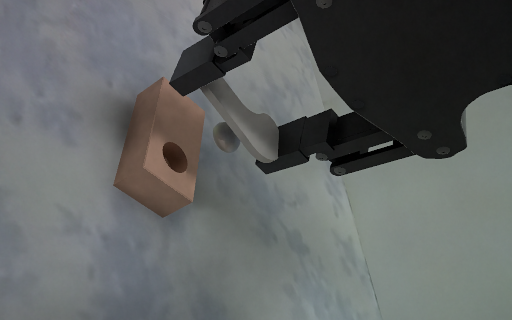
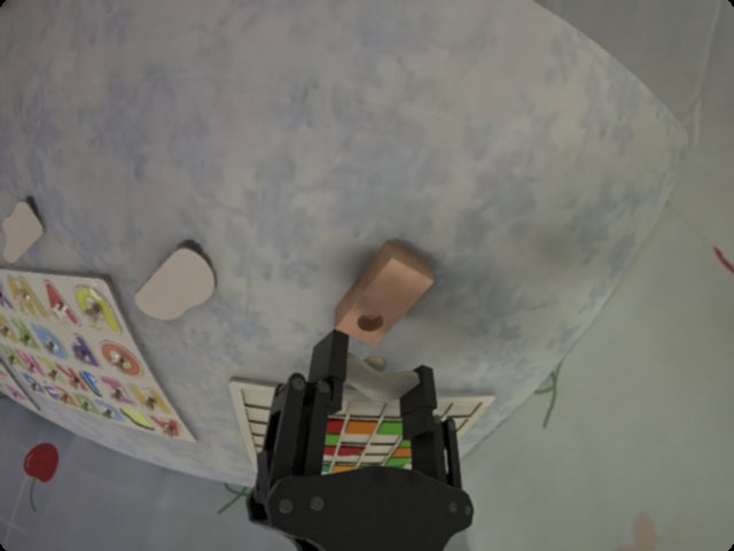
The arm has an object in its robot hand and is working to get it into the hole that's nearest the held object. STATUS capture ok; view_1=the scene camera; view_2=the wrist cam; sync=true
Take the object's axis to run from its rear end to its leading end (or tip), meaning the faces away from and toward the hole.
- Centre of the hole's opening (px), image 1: [175, 157]
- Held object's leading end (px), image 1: [219, 141]
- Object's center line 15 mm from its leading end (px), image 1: [249, 124]
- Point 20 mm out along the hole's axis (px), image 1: [210, 135]
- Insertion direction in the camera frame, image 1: [-0.77, 0.42, 0.49]
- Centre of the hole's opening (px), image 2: [370, 322]
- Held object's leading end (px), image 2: [373, 359]
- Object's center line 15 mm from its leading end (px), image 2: [376, 384]
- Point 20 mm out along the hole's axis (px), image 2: [373, 350]
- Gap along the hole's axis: 22.8 mm
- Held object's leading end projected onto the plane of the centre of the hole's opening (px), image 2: [370, 327]
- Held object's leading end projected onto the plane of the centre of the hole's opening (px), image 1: [177, 165]
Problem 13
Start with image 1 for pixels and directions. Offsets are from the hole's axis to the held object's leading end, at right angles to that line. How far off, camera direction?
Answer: 1.4 mm too close to the camera.
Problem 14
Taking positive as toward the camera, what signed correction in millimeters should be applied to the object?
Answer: -1.4 mm
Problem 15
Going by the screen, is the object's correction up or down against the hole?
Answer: The correction is up on the screen.
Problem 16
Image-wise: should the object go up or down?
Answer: Up
